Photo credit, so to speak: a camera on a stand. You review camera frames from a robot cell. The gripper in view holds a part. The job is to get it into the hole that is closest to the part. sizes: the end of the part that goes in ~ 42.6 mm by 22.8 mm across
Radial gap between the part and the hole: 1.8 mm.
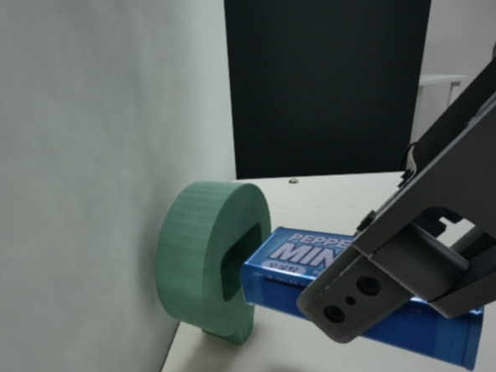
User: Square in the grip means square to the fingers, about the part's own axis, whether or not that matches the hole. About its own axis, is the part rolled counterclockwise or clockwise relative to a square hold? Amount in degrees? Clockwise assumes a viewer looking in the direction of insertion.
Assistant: Counterclockwise, 9°
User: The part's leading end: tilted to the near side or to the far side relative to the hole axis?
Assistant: Far side
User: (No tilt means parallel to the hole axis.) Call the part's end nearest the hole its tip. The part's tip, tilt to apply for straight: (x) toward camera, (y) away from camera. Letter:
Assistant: x
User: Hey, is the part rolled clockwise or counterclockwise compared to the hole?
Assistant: Counterclockwise
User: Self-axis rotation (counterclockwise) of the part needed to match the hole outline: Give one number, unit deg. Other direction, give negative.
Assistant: -6
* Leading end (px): (264, 263)
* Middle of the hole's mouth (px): (243, 259)
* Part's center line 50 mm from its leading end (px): (384, 288)
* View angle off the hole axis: 67°
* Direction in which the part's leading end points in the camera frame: [-0.73, -0.12, 0.67]
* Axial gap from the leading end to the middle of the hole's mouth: 0.011 m
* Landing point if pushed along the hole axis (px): (243, 258)
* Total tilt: 8°
